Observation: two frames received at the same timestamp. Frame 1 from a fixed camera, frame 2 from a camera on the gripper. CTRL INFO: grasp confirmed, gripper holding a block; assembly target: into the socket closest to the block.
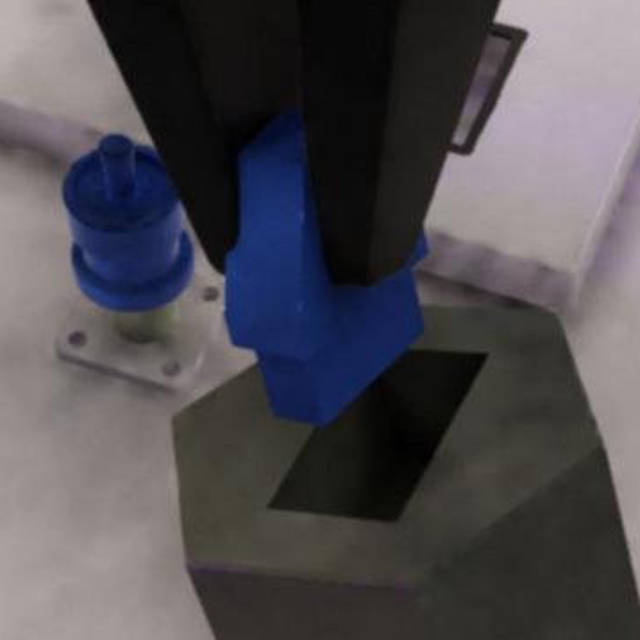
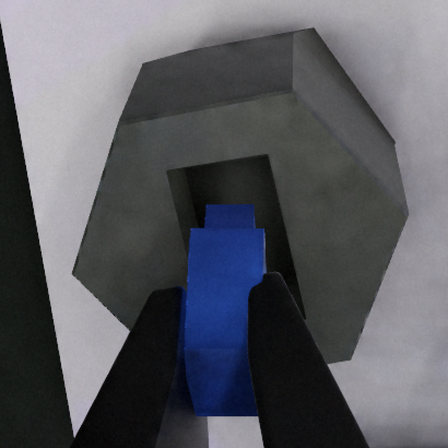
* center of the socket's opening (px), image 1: (379, 429)
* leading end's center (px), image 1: (350, 372)
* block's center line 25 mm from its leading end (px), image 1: (296, 149)
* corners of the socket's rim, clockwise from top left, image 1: (363, 346), (489, 353), (397, 522), (262, 510)
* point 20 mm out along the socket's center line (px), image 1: (329, 273)
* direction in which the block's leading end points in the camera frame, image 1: [0.14, 0.80, 0.58]
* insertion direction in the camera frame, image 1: [0.18, 0.74, 0.65]
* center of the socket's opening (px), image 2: (237, 246)
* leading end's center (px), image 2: (233, 263)
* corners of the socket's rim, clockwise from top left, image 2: (165, 170), (268, 151), (306, 319), (206, 336)
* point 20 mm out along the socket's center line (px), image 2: (229, 312)
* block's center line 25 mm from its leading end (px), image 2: (225, 375)
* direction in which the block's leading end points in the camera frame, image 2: [0.04, -0.40, 0.92]
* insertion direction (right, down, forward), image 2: [0.05, -0.30, 0.95]
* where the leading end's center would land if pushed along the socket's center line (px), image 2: (236, 236)
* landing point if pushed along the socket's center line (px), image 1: (371, 439)
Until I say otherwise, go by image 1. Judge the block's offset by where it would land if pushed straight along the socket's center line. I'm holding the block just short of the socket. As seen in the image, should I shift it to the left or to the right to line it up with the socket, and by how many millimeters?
To the right, 1.0 mm
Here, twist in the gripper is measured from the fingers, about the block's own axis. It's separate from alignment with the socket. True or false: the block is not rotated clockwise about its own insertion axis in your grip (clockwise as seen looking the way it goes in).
False
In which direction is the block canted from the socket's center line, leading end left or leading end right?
left
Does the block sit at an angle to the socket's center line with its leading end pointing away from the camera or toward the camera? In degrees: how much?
toward, 5°
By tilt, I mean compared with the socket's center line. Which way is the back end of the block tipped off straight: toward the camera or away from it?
The back end is tipped away from the camera.
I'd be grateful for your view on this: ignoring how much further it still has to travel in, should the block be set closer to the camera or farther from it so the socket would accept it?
farther
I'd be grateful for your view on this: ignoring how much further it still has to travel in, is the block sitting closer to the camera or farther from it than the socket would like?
closer
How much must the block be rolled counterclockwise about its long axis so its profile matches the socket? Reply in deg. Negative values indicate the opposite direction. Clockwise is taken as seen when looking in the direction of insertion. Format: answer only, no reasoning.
+10
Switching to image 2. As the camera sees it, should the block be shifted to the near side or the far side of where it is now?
the far side
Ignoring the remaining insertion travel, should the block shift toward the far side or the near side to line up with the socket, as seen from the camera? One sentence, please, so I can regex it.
It should shift toward the far side.
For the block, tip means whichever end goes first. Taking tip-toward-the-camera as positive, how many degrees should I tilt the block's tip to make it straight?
-6 degrees
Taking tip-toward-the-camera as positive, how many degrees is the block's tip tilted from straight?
6 degrees
